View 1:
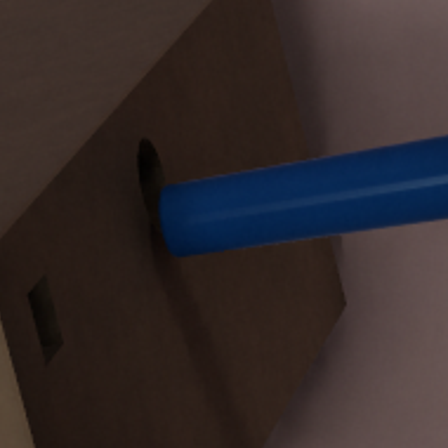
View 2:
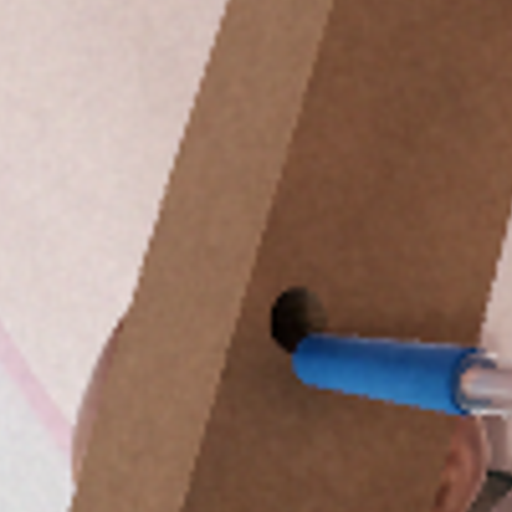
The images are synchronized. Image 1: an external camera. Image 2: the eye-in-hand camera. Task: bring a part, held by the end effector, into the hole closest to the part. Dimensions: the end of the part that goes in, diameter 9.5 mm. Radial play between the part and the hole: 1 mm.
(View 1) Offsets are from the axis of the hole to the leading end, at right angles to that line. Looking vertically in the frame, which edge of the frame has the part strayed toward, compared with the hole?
The bottom edge

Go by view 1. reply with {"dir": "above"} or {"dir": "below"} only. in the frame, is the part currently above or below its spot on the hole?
{"dir": "below"}

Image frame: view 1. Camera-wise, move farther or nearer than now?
Farther

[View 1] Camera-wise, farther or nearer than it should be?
Nearer

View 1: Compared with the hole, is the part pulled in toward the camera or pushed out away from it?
Pulled in

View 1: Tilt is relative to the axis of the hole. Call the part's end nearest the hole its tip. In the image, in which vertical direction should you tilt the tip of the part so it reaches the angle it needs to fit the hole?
Down

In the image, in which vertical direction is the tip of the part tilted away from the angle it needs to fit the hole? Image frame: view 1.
Up
